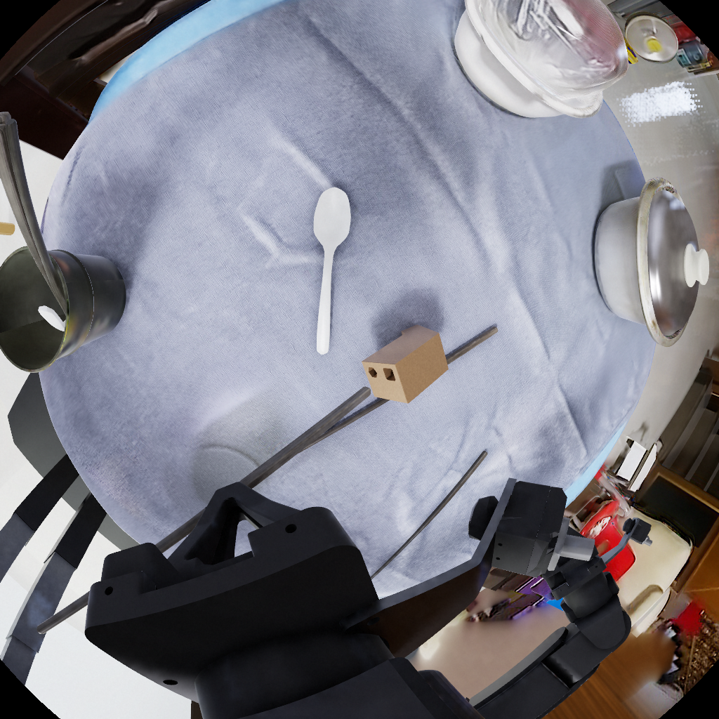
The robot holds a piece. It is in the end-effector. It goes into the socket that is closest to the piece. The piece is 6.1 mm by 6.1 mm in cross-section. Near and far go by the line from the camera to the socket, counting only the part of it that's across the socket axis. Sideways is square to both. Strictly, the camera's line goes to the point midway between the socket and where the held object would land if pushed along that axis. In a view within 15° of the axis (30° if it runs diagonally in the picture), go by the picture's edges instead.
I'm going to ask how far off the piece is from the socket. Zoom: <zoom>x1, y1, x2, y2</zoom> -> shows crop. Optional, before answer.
<zoom>330, 330, 430, 430</zoom>
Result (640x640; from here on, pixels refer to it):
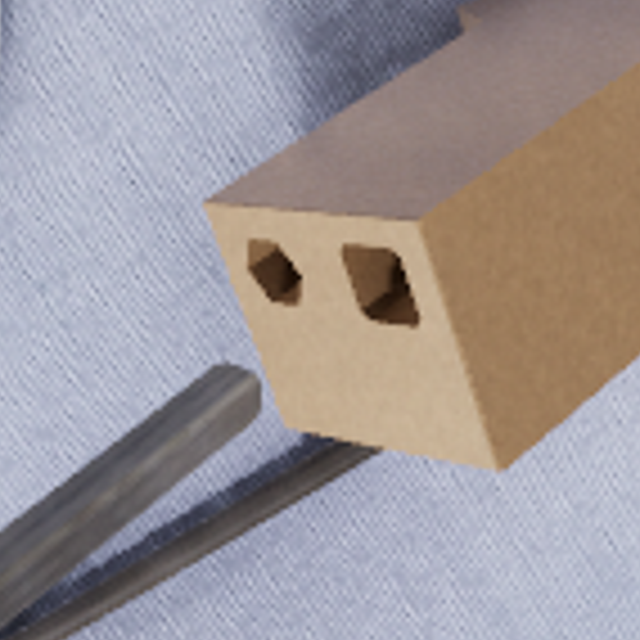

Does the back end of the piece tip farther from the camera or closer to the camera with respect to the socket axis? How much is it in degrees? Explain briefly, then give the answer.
If it were straight, the piece would be seen about 60° from end-on
It's seen about 47° from end-on
Its back end leans 60 - 47 = 13° closer to the camera, so its leading end points farther from the camera
=> Closer, 13°

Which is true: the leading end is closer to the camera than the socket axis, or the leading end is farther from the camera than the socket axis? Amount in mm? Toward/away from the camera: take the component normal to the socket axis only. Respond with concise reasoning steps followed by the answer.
Leading end at (245, 383), socket at (380, 285)
Gap along the axis ≈ 26.9 mm
Pushed straight in, it lands at (407, 267)
Its miss has a component of 32.6 px closer to the camera
Scale that way ≈ 4.9 px/mm
Offset = 32.6 / 4.9 = 6.7 mm
=> Closer, 6.7 mm
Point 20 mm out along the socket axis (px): (263, 369)
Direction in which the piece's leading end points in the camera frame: [0.59, -0.40, 0.70]
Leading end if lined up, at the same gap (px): (220, 399)
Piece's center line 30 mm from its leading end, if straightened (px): (40, 528)
